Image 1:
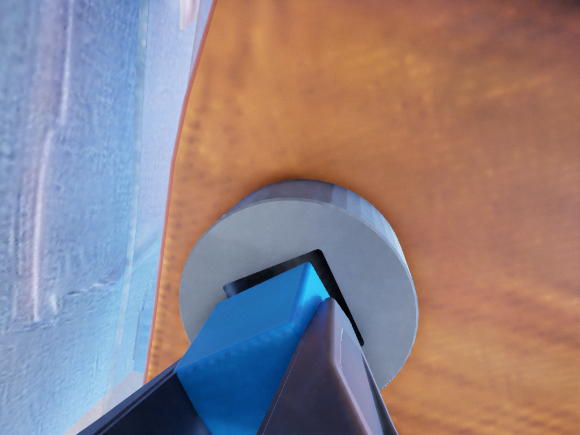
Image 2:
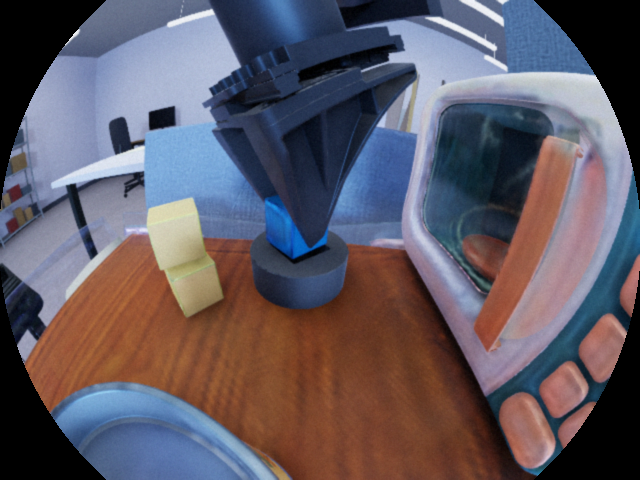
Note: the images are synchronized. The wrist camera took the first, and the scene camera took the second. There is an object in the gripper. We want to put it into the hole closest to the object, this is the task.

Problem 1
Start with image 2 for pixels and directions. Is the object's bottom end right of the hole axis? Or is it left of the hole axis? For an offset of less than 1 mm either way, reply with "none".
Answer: Left
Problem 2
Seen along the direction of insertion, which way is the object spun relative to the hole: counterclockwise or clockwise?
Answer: It's spun counterclockwise.
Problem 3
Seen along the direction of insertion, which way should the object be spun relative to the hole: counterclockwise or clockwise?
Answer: It should be spun clockwise.
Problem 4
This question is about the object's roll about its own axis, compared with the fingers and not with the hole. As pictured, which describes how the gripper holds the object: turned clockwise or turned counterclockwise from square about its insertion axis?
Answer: It's held turned counterclockwise from square.
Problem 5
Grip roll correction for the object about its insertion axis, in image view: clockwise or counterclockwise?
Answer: clockwise
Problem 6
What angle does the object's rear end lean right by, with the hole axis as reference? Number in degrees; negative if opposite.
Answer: 0
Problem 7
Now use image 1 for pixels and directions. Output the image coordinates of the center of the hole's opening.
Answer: (293, 315)
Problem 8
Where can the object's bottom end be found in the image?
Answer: (288, 327)
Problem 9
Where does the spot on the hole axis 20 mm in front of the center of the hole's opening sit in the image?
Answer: (280, 362)
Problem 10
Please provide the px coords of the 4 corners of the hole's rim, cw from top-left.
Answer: (221, 286), (320, 247), (366, 345), (269, 375)
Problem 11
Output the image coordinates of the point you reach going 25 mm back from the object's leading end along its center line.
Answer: (270, 394)
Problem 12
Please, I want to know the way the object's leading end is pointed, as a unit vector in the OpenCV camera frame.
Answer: [0.15, -0.28, 0.95]
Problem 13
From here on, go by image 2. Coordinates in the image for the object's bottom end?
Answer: (296, 242)
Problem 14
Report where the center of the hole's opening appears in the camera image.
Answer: (299, 245)
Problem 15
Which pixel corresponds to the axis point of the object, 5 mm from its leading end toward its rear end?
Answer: (296, 235)
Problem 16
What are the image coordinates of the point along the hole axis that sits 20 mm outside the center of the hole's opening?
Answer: (300, 218)
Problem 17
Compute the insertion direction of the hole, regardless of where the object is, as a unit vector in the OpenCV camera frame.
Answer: [-0.07, 0.86, 0.50]
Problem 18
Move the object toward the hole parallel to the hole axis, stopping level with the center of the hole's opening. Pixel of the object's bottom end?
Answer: (296, 245)
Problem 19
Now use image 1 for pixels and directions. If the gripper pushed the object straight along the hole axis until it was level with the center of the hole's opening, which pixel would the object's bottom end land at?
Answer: (290, 322)
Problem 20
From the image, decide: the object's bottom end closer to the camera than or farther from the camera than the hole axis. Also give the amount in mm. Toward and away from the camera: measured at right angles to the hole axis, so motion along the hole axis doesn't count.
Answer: Farther, 2 mm
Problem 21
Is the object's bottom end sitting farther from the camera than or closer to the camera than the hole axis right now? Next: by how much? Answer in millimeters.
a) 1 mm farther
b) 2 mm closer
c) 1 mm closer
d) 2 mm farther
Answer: d
